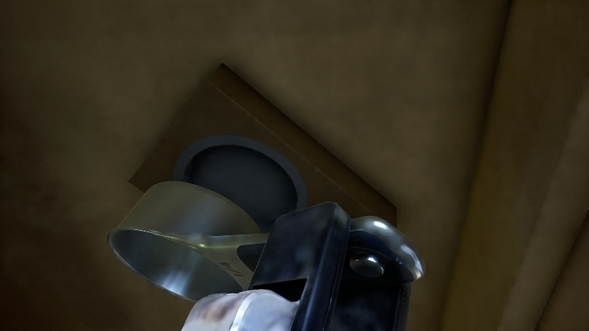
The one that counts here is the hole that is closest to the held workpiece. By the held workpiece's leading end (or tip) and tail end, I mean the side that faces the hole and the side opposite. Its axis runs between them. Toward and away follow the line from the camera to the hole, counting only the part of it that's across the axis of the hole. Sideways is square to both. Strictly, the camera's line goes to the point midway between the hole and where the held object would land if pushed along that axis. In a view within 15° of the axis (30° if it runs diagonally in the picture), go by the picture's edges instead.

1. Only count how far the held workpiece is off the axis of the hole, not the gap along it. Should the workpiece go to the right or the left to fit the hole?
It should go to the right.
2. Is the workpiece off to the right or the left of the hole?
It's off to the left.
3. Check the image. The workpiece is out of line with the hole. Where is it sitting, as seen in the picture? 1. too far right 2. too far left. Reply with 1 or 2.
2
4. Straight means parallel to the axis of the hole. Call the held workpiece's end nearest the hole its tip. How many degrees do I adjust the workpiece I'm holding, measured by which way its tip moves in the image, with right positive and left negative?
-3°
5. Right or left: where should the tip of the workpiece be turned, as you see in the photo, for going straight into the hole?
left
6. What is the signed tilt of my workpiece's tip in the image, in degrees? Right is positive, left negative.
3°
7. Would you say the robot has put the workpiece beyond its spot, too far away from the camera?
No
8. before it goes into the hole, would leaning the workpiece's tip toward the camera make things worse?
yes
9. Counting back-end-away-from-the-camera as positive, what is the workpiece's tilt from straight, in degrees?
15 degrees
